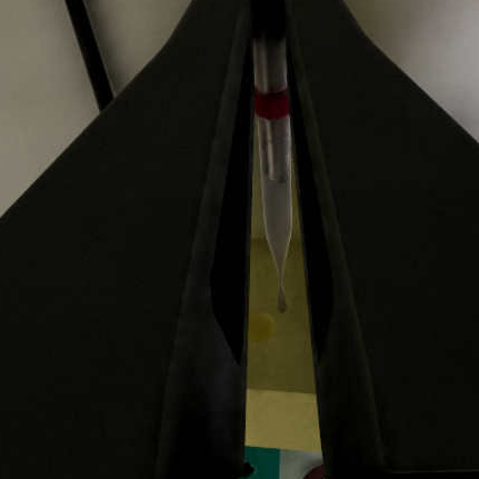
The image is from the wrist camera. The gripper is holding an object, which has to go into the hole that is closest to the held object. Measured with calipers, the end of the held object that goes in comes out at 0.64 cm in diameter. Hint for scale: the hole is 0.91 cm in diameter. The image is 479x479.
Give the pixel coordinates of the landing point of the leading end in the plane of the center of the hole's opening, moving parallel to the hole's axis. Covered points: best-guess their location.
[282, 316]

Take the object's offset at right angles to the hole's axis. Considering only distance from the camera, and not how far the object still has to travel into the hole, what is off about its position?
It is too far from the camera

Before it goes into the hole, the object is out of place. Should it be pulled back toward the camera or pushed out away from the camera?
Pulled back

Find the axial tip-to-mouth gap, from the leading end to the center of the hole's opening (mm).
2 mm

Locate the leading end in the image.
[282, 312]

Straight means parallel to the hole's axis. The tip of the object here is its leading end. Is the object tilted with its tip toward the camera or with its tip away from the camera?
It's tilted 6.8° with its tip toward the camera.

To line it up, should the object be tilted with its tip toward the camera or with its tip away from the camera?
Tilt it 6.8° with its tip away from the camera.

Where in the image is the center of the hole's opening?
[258, 326]

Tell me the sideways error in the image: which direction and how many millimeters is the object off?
Right, 6 mm

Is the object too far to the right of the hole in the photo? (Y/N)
Y
